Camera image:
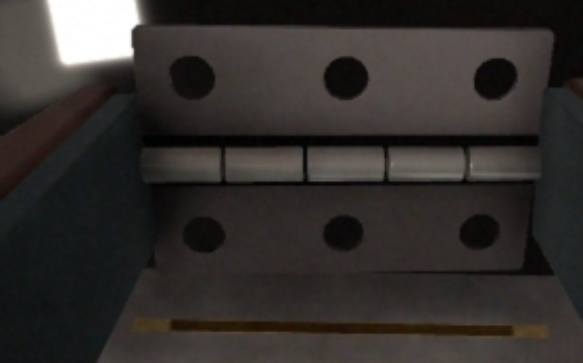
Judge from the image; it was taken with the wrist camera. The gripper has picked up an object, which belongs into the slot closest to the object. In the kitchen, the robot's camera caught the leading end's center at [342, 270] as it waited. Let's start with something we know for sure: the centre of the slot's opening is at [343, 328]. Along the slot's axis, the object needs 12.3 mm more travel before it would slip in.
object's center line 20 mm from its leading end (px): [345, 132]
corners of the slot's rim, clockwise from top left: [170, 319], [512, 325], [514, 336], [168, 330]
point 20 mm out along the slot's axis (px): [345, 232]
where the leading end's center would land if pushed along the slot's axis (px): [341, 326]
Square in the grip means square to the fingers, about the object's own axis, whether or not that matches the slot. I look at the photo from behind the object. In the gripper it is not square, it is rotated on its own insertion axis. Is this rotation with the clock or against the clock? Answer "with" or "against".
against
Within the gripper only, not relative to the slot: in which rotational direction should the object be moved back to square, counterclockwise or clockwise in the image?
Clockwise
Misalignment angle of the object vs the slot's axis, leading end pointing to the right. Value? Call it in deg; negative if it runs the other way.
1
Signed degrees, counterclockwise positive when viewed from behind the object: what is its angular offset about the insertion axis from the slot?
+3
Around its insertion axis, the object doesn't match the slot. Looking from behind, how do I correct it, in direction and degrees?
Clockwise by 3°
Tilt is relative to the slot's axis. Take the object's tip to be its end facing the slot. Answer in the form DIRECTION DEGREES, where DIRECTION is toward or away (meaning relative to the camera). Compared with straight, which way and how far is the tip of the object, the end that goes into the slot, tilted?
toward 17
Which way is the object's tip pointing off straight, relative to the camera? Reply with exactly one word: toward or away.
toward
